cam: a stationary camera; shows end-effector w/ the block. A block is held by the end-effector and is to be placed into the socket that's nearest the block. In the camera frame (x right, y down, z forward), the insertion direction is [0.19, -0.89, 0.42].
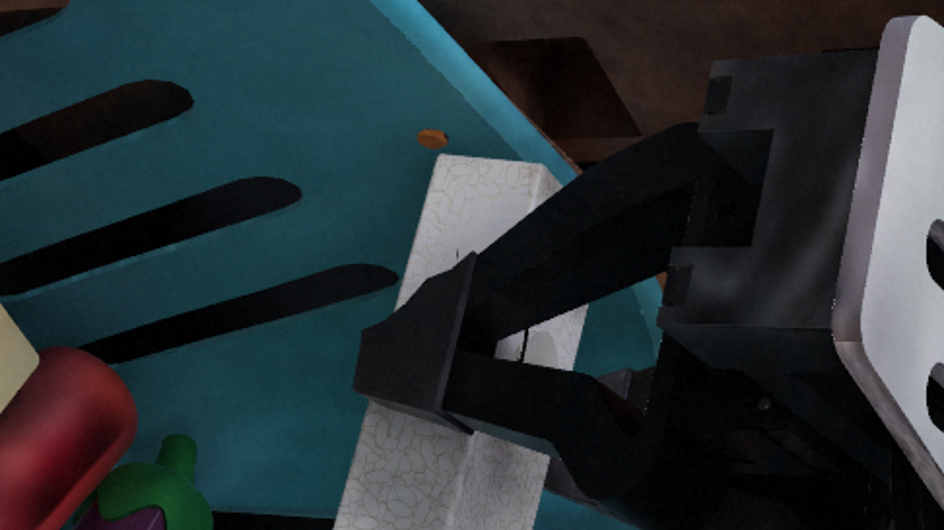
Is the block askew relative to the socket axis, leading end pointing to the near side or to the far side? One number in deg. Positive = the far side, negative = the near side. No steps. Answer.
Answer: -8.7
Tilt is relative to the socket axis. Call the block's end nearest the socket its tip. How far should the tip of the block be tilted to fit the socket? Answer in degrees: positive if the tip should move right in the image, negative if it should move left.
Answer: -2.8°
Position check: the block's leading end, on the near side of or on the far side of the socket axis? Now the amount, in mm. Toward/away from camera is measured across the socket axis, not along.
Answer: far side, 3.0 mm
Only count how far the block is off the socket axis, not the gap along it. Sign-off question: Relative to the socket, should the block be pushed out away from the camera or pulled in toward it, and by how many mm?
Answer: In toward the camera, 3.0 mm
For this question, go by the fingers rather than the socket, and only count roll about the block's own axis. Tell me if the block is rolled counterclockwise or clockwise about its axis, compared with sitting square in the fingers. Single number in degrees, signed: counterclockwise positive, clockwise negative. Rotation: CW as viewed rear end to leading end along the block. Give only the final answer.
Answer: -11.7
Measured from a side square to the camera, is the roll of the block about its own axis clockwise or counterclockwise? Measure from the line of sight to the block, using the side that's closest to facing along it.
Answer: counterclockwise
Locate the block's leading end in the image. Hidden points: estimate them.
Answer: [524, 193]
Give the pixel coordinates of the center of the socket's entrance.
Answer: [559, 91]
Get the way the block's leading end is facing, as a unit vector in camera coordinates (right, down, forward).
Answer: [0.25, -0.93, 0.28]
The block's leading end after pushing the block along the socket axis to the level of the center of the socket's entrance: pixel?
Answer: [545, 96]
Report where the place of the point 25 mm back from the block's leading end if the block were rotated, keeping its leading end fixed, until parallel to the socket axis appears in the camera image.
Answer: [498, 320]
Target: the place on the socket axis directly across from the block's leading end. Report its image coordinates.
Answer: [539, 189]
